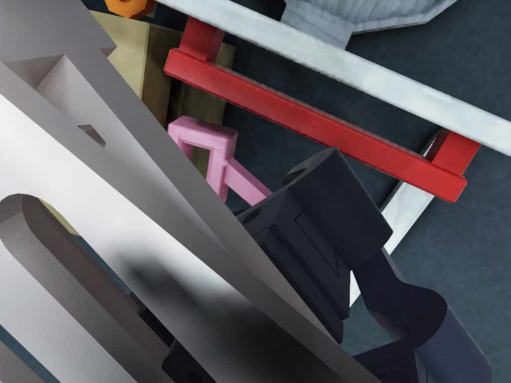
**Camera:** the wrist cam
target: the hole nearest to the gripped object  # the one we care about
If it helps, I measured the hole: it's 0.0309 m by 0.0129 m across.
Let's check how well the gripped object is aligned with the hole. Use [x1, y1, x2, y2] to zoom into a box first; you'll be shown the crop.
[70, 40, 370, 340]
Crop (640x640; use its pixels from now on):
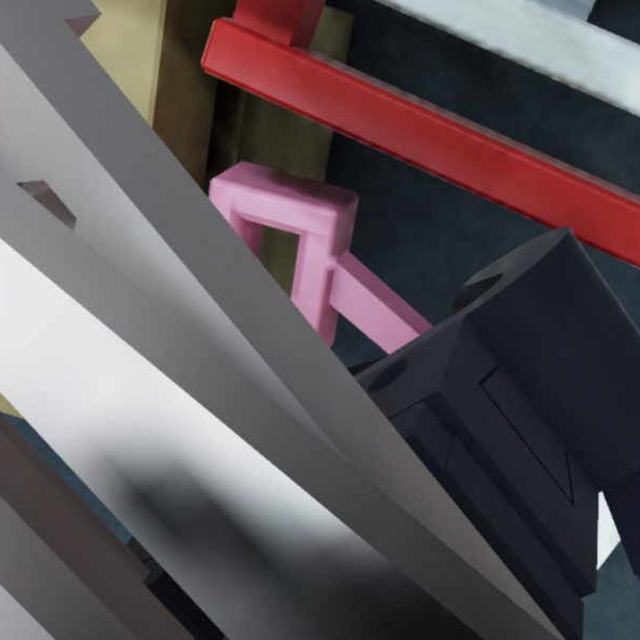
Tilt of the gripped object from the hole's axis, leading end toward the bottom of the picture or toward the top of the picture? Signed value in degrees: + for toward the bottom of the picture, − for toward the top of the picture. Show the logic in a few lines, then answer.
Leading end at (216, 249)
30 mm back along its center line: (381, 297)
If it were straight, that would be at (382, 294)
The difference has a component of 2.7 px toward the bottom of the picture
At about 5.99 px/mm, that's 2.7 / 5.99 = 0.5 mm
Its back end leans asin(0.5 / 30) = 1° that way, so its leading end points toward the top of the picture
Final answer: -1
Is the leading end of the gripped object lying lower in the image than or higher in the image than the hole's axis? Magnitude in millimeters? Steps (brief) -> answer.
Leading end at (216, 249), hole at (222, 162)
Gap along the axis ≈ 4.4 mm
Pushed straight in, it lands at (192, 243)
Its miss has a component of 85.6 px toward the bottom of the picture
Scale that way ≈ 5.75 px/mm
Offset = 85.6 / 5.75 = 14.9 mm
Final answer: Lower, 14.9 mm
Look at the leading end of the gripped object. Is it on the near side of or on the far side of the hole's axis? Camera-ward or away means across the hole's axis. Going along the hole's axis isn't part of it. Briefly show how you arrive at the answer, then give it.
Leading end at (216, 249), hole at (222, 162)
Gap along the axis ≈ 4.4 mm
Pushed straight in, it lands at (192, 243)
Its miss has a component of 9.4 px to the near side
Scale that way ≈ 2.3 px/mm
Offset = 9.4 / 2.3 = 4.1 mm
Final answer: Near side
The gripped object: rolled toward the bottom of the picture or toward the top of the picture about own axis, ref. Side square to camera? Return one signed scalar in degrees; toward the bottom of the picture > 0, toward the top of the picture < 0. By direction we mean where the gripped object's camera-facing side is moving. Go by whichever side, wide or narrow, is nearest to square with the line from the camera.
26
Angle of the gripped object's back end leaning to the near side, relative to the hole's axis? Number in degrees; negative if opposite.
-1
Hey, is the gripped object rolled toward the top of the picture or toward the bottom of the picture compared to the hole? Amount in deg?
Down, 9 deg
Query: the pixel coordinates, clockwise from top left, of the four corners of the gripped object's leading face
(207, 176), (239, 157), (223, 311), (193, 339)
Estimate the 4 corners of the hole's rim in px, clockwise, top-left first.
(218, 72), (249, 73), (224, 240), (194, 253)
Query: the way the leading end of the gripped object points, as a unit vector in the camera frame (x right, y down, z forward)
[-0.95, -0.28, 0.14]
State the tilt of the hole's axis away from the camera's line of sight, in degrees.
67 deg
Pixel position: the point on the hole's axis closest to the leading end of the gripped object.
(245, 168)
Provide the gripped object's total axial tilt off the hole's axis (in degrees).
1 deg
